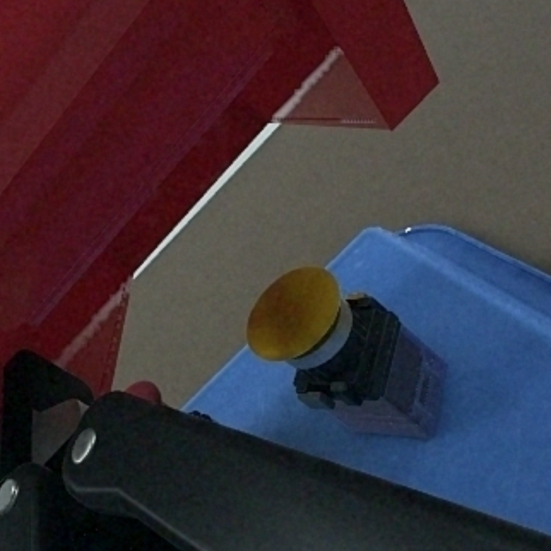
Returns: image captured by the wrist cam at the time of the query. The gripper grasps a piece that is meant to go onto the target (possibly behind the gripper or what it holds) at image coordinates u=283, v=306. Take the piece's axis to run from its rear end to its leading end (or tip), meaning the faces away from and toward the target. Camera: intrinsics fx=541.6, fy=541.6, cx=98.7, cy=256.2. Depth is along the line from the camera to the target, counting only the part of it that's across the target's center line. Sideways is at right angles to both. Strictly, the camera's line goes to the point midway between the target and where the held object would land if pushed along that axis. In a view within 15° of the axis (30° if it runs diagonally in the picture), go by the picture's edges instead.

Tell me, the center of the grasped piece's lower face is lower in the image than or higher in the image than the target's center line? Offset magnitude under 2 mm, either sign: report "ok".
Higher
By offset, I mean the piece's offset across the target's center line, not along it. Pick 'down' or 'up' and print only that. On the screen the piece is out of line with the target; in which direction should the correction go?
down
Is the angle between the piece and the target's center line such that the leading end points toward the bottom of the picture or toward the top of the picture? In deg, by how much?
1° down
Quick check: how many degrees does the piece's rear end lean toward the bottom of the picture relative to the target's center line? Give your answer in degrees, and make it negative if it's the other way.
-1
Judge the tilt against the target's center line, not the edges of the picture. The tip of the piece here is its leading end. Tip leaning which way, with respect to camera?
Toward the camera.
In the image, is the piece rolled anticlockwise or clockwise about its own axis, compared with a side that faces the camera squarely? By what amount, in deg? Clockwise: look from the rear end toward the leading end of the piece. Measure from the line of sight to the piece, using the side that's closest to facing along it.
6° clockwise
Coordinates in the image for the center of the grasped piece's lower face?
[209, 228]
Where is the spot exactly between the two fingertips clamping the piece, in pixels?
[33, 398]
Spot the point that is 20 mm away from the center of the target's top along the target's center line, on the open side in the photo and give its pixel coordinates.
[244, 275]
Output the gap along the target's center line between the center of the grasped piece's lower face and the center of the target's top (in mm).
42.2
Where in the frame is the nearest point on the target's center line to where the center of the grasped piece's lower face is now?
[199, 239]
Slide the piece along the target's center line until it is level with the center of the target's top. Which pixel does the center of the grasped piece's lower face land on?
[292, 296]
